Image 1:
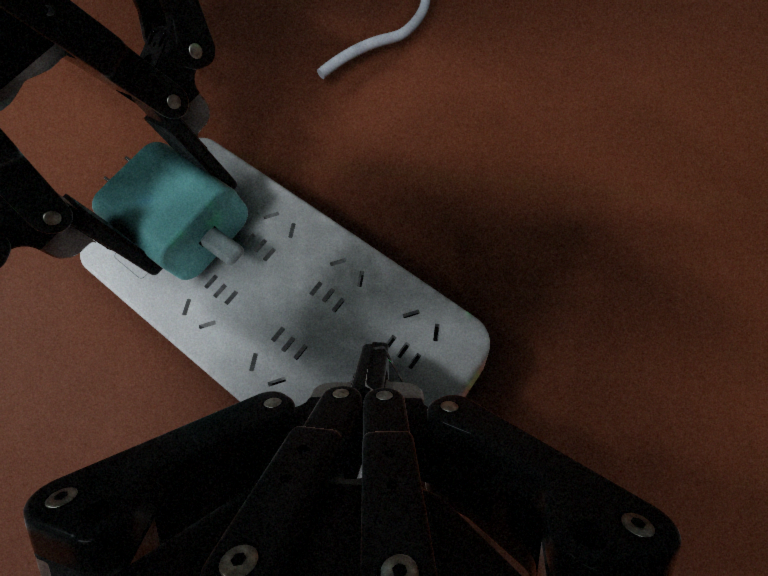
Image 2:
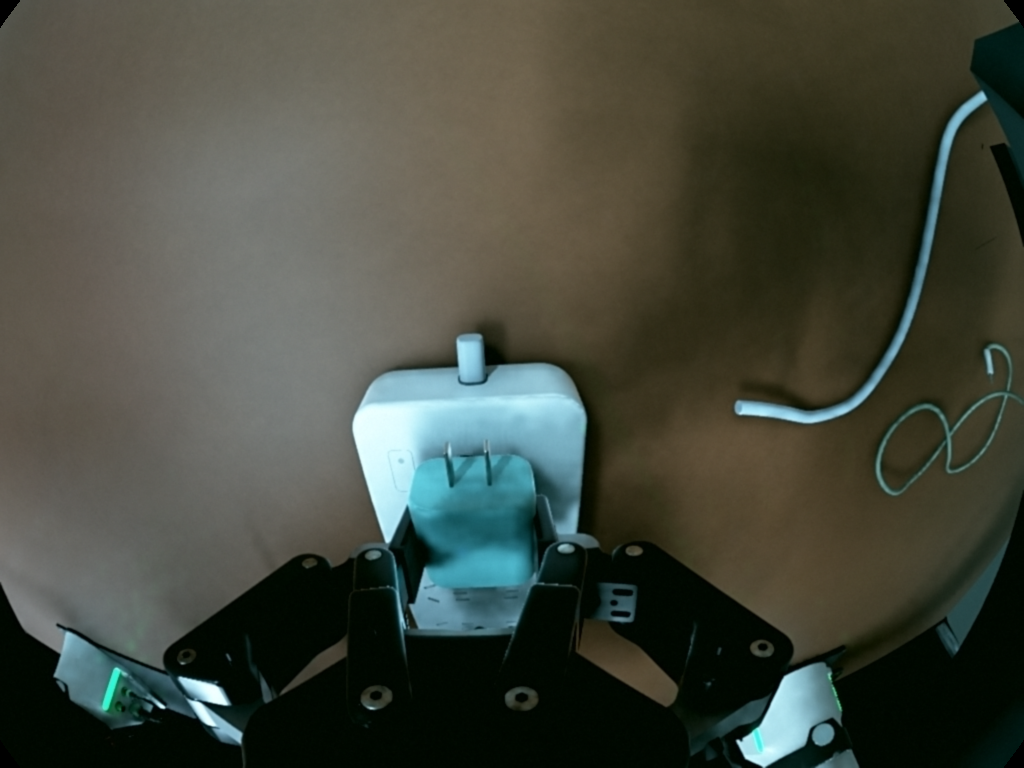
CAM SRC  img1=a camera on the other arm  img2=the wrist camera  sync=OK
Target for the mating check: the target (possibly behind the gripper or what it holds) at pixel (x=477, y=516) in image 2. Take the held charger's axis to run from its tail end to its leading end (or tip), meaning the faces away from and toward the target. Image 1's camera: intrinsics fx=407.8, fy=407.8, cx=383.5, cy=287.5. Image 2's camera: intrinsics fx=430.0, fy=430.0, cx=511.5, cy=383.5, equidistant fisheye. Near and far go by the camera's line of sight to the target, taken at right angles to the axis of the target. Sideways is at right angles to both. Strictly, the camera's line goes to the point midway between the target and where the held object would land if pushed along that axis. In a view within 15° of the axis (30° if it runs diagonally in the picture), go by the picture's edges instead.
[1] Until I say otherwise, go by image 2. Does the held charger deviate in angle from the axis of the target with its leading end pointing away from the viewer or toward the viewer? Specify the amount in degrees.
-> 0°
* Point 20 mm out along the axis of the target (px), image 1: (191, 226)
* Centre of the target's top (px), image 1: (213, 246)
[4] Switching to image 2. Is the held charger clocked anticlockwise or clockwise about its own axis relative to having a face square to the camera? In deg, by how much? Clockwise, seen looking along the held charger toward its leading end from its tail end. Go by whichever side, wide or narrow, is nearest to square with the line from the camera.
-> Anticlockwise, 6°
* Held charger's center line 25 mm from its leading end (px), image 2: (476, 545)
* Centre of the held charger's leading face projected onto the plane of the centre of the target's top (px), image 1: (194, 229)
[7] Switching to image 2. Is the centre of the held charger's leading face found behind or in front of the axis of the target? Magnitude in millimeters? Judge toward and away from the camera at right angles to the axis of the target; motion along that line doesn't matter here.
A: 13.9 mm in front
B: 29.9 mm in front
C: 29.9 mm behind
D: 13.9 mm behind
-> A
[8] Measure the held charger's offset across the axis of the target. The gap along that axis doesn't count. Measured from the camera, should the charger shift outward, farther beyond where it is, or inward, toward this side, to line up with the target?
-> Outward
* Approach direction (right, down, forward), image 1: [0.06, 0.33, 0.94]
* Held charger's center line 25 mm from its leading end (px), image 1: (160, 198)
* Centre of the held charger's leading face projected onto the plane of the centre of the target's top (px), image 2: (477, 492)
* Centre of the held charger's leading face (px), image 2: (476, 497)
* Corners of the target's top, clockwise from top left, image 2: (345, 408), (589, 395), (572, 584), (402, 591)
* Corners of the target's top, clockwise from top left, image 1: (67, 253), (196, 128), (363, 239), (234, 397)
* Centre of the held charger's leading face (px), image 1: (191, 226)
